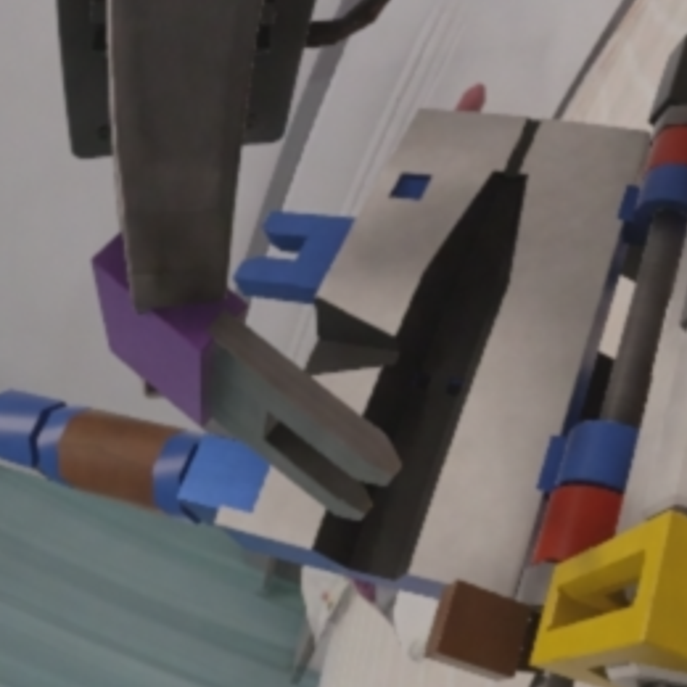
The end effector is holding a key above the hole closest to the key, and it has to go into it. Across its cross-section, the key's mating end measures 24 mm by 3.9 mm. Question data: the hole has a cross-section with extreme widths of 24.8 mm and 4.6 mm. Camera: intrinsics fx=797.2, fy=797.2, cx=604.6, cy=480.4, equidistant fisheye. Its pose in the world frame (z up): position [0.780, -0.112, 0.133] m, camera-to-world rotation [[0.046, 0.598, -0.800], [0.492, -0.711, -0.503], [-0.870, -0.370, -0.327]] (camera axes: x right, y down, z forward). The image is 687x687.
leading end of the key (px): (379, 495)
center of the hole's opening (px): (591, 594)
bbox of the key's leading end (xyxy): [357, 459, 406, 525]
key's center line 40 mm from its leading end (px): (134, 299)
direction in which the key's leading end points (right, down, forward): [0.77, 0.60, 0.21]
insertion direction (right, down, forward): [0.87, 0.37, 0.33]
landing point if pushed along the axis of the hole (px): (580, 573)

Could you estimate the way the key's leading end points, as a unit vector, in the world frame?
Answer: [0.23, -0.16, -0.96]

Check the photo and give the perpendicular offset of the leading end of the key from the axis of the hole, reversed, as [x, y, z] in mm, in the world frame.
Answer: [6.1, 2.6, 0.0]

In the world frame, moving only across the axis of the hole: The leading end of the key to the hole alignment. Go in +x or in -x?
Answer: +x

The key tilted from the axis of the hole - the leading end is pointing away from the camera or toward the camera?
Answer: toward

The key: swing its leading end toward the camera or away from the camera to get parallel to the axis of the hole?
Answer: away

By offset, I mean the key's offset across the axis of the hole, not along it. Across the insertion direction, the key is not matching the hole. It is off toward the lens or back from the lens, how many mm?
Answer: Back from the lens, 6.3 mm.

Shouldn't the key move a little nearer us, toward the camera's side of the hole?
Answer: Yes
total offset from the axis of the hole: 0.66 cm
